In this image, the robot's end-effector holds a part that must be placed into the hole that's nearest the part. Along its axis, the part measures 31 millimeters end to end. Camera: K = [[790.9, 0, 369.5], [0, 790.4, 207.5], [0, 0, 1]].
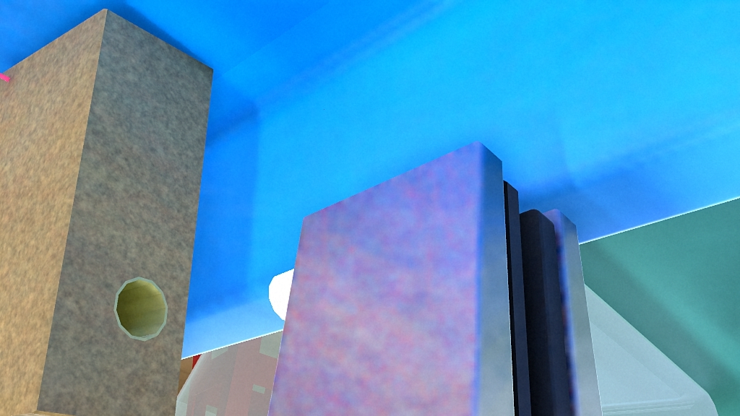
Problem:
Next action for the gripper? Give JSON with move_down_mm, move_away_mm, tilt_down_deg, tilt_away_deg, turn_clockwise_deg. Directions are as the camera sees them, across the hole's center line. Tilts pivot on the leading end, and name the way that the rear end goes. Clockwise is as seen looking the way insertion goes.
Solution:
{"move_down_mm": -2.9, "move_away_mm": -4.4, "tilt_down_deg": 6, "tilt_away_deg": -1, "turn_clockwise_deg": 0}
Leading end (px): (287, 297)
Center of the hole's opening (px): (141, 308)
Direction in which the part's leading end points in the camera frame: [-0.76, 0.32, 0.56]
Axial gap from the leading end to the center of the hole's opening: 0.0233 m
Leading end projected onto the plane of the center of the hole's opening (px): (170, 323)
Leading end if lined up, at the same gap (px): (257, 280)
